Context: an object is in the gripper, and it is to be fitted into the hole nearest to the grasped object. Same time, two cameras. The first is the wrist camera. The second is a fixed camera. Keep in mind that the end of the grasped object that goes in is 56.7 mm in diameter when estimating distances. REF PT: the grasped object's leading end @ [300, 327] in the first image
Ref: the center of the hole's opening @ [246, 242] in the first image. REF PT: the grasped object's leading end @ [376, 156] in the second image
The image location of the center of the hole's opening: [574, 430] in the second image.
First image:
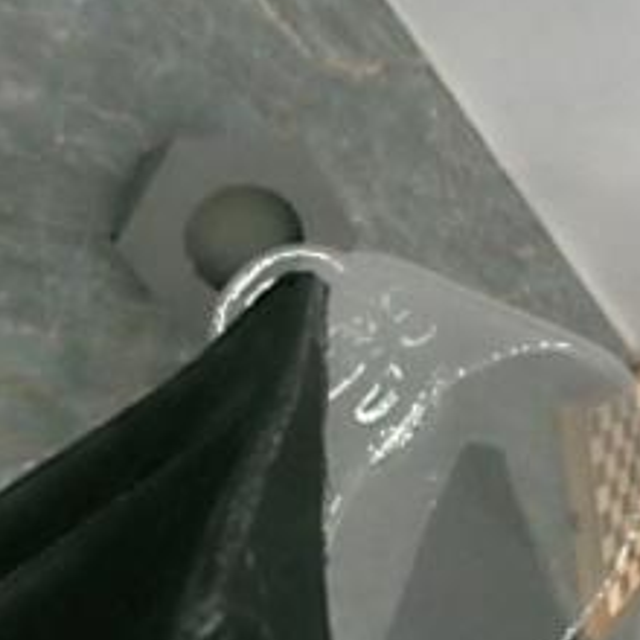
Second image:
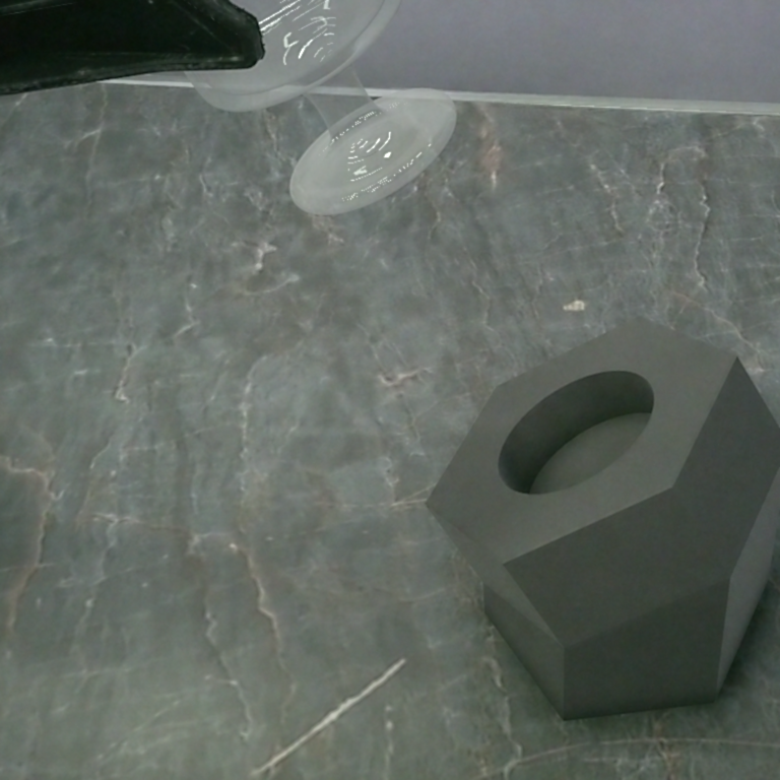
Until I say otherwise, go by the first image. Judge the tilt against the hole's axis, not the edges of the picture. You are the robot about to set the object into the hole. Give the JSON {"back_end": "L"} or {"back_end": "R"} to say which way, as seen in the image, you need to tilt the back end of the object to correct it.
{"back_end": "L"}
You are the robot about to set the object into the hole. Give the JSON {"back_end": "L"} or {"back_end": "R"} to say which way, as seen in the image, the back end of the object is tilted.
{"back_end": "R"}
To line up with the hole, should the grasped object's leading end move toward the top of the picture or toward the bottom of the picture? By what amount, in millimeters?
5.2 mm up
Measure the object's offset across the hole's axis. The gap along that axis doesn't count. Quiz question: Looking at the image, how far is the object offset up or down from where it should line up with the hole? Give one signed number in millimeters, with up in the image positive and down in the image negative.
-5.2 mm
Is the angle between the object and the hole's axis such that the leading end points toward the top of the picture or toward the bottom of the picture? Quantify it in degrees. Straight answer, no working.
1 degree down
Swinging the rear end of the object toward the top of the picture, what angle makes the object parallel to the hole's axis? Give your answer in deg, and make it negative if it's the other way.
-1
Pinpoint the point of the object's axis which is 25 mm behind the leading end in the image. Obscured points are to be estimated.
[325, 352]
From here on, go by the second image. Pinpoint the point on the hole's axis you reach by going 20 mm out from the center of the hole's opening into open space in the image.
[546, 388]
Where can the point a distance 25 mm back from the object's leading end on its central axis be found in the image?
[335, 90]
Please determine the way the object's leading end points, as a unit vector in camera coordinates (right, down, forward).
[0.47, 0.70, 0.54]
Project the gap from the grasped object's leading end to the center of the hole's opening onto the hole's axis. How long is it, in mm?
123.0 mm
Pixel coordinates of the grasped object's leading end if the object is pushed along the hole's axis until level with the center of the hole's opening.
[569, 443]
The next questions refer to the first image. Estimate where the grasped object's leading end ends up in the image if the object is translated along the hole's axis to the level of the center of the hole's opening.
[255, 251]
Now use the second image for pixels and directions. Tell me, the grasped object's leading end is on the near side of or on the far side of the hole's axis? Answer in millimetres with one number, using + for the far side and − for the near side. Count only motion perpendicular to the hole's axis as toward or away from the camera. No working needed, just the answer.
-5.1
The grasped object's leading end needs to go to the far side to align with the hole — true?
Yes
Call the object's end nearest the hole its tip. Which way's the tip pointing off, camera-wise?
Away from the camera.
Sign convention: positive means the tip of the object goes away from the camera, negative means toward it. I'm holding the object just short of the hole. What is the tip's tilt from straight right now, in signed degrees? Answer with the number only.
6
